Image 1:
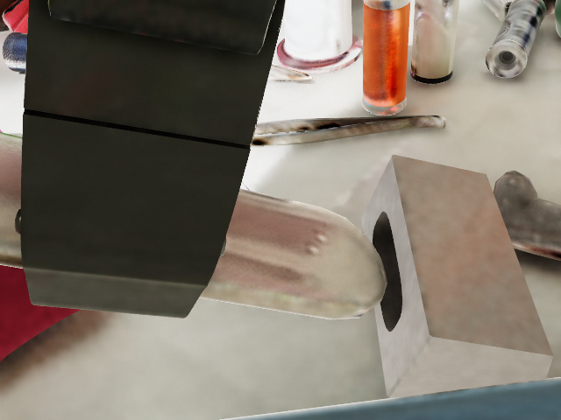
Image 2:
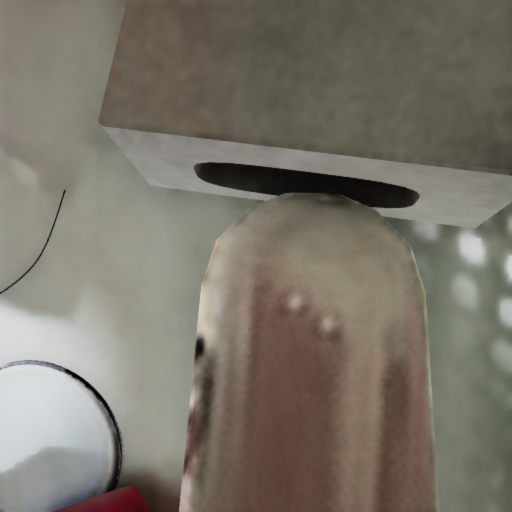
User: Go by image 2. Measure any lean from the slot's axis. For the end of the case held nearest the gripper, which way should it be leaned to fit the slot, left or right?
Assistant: left
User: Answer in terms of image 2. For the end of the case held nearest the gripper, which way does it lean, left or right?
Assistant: right
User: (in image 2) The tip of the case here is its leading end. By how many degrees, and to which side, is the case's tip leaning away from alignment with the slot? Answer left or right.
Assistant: 6 degrees, left
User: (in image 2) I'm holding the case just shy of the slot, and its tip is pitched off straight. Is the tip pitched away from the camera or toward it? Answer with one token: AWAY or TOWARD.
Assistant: AWAY
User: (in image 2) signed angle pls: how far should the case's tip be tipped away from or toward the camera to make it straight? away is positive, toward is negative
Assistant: -9°
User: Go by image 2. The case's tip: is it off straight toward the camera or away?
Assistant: Away, by 9°.
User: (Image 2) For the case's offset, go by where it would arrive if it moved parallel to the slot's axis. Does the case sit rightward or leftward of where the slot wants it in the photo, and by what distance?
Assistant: Rightward, 1.8 mm
